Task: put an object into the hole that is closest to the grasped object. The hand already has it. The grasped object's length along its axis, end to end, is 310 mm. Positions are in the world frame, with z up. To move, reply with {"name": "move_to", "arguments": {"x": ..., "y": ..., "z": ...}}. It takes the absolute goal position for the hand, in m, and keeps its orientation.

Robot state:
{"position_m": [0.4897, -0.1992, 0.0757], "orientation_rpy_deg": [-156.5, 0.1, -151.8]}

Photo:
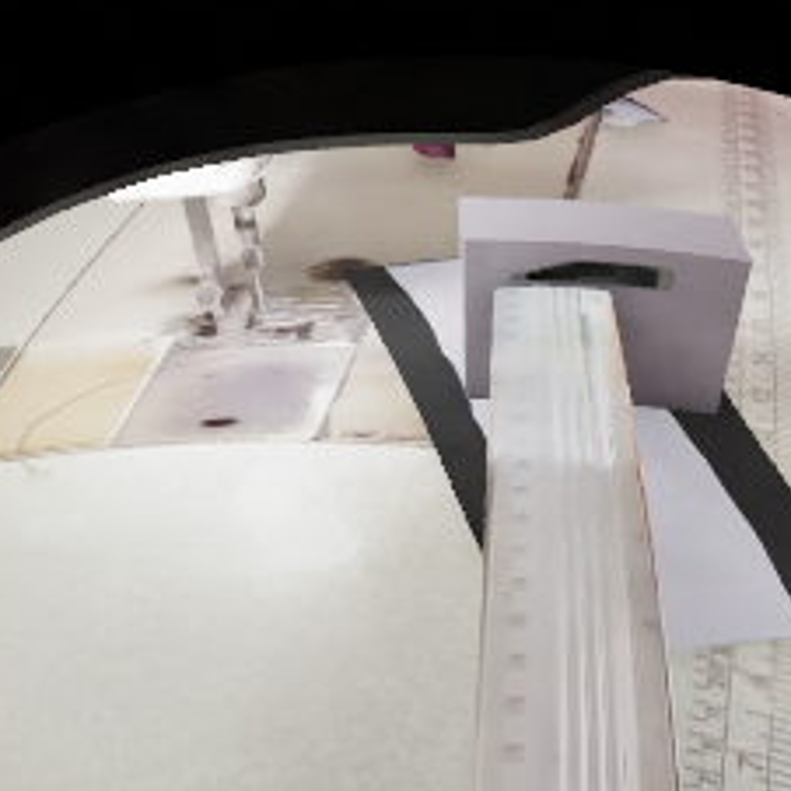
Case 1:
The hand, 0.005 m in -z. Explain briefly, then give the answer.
Now at [0.4897, -0.1992, 0.0757]
Move by [0.0000, 0.0000, -0.0050]
x: 0.4897 + 0.0000 = 0.4897
y: -0.1992 + 0.0000 = -0.1992
z: 0.0757 - 0.0050 = 0.0707
Final answer: {"name": "move_to", "arguments": {"x": 0.4897, "y": -0.1992, "z": 0.0707}}
